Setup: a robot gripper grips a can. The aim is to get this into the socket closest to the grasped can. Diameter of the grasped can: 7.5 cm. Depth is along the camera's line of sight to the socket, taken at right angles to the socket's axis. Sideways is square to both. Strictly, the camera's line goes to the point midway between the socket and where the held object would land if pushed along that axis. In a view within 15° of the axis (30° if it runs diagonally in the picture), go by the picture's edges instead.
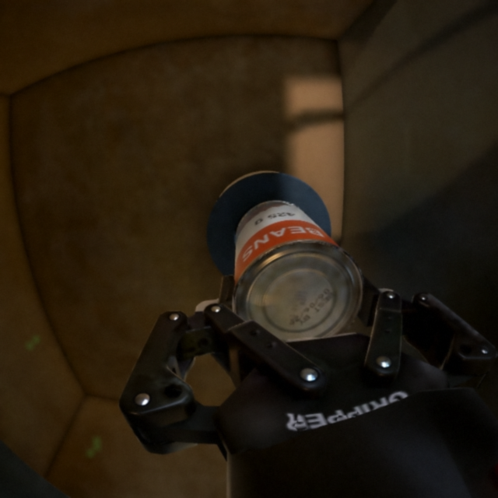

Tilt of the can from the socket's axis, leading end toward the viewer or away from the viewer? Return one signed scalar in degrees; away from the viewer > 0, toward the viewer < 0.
-1.5

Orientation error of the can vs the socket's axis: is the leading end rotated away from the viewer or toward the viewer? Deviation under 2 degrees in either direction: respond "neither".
neither

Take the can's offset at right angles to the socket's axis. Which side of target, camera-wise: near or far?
Near.

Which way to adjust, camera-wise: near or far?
Far.
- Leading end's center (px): (275, 239)
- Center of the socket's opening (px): (270, 236)
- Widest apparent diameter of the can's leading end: 79 px
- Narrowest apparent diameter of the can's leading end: 75 px
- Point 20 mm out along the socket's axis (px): (272, 242)
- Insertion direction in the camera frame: [-0.03, -0.33, 0.95]
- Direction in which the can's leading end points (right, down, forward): [-0.03, -0.35, 0.94]
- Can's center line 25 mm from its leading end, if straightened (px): (279, 248)
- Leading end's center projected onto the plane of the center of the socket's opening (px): (272, 232)
